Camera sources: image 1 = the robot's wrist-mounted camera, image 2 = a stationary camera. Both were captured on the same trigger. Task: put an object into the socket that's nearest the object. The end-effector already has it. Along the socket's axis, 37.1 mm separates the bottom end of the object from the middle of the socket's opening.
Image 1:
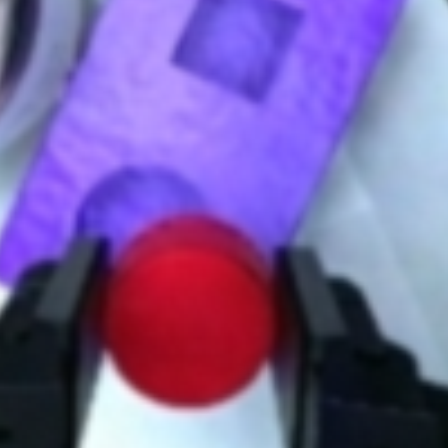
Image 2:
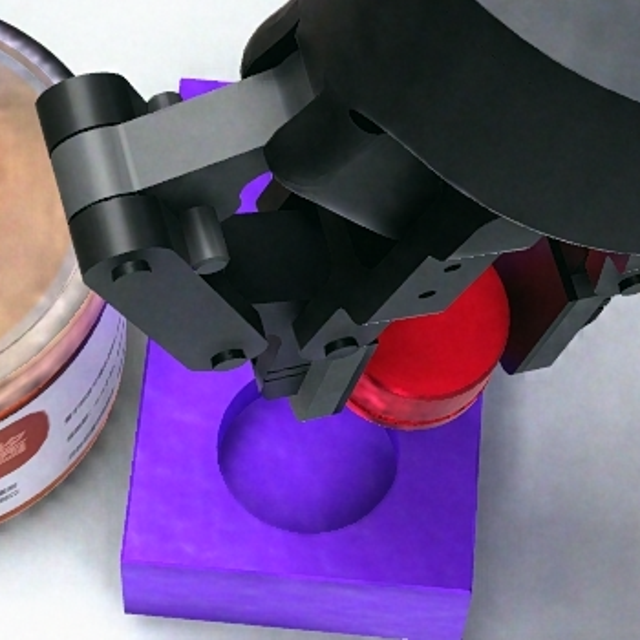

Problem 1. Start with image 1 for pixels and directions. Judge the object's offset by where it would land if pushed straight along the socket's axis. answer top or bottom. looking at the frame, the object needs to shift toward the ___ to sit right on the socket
top

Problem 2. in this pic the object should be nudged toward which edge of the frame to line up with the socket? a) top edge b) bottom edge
a

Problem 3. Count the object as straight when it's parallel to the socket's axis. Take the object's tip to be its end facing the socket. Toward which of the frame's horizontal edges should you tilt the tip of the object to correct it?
Toward the bottom edge

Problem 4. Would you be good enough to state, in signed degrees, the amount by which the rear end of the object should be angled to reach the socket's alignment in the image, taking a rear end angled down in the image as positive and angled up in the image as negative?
-10°
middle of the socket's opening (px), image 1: [144, 237]
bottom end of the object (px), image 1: [190, 294]
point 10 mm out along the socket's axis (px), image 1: [137, 245]
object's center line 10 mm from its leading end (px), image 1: [189, 318]
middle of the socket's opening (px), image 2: [308, 446]
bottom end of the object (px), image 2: [404, 341]
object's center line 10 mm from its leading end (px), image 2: [416, 320]
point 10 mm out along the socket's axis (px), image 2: [310, 422]
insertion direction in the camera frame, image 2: [0.00, 0.48, 0.88]
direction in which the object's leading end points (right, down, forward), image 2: [-0.12, 0.35, 0.93]
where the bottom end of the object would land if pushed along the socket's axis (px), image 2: [390, 439]
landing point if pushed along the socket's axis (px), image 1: [206, 253]

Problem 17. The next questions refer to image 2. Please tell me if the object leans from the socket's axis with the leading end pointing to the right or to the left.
left

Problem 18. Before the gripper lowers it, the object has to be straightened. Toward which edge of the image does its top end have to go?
Left
